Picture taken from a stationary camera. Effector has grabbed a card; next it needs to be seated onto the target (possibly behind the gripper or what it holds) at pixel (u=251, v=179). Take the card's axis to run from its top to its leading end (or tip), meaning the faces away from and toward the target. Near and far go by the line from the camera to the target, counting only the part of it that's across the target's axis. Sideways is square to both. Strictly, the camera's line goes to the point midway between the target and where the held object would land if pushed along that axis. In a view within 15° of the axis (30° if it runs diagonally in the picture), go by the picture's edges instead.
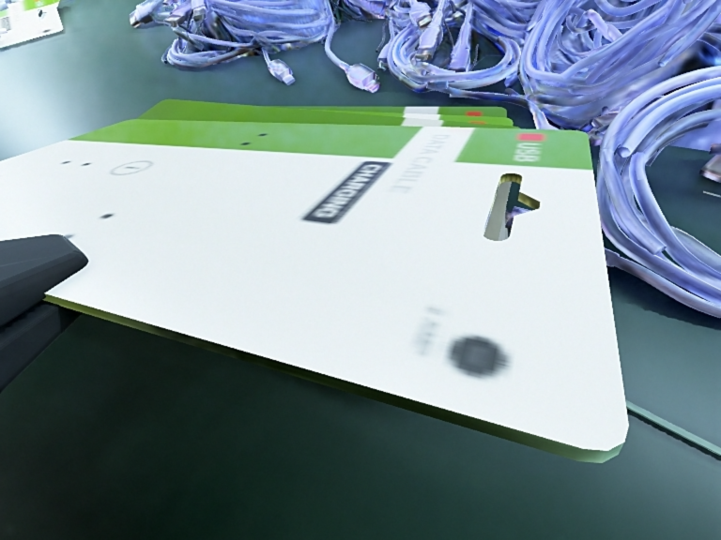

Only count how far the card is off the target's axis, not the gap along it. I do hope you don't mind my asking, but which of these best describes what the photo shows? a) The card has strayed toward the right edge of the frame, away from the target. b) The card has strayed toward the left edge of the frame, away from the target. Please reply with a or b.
b

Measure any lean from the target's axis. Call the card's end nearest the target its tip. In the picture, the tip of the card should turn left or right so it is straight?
right

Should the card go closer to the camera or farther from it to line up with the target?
Farther

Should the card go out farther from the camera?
Yes

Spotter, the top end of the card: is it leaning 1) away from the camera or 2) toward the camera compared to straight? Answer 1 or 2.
1

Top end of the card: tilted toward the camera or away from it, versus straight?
Away

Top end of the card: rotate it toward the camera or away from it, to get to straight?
Toward
